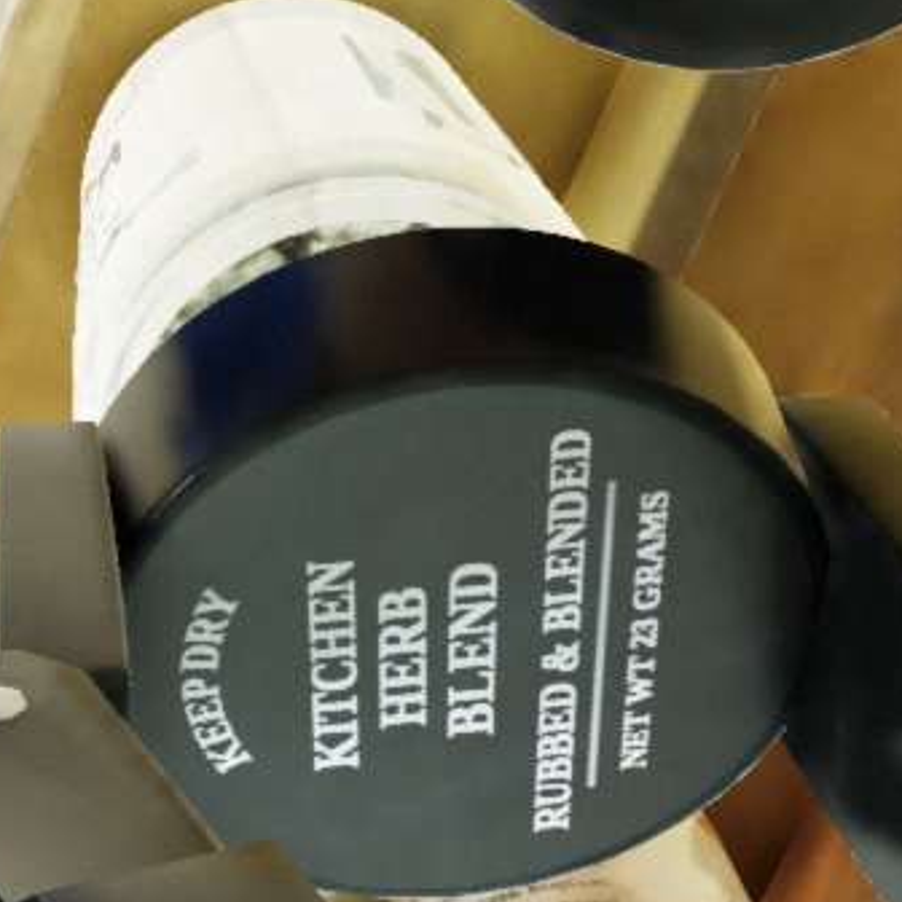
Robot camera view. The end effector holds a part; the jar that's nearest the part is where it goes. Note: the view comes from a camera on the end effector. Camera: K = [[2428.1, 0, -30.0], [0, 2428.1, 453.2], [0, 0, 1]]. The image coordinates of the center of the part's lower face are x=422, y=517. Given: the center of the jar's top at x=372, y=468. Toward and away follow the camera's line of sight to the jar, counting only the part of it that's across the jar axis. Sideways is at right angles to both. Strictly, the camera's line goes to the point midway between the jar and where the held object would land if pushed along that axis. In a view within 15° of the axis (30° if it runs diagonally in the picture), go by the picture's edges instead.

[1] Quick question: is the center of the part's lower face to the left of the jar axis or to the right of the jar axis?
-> Right

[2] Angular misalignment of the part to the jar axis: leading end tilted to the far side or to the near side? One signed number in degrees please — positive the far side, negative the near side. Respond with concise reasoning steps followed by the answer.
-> If it were straight, the part would be seen about 21° from end-on
It's seen about 42° from end-on
Its rear end leans 42 - 21 = 21° to the far side, so its leading end points to the near side
=> -21

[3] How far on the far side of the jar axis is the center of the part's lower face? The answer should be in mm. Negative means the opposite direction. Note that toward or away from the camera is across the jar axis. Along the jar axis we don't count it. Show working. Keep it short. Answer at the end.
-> Leading end at x=422, y=517, jar at x=372, y=468
Gap along the axis ≈ 21.6 mm
Pushed straight on, it lands at x=388, y=421
Its miss has a component of 39.8 px to the near side
Scale that way ≈ 12.09 px/mm
Offset = 39.8 / 12.09 = 3.3 mm
=> -3.3
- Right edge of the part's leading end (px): x=779, y=418
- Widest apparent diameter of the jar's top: 565 px
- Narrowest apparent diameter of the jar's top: 521 px
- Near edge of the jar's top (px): x=283, y=208
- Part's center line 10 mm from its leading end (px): x=447, y=616
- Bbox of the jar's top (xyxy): [94, 196, 654, 721]
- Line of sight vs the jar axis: 20 degrees
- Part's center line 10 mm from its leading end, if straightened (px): x=441, y=570
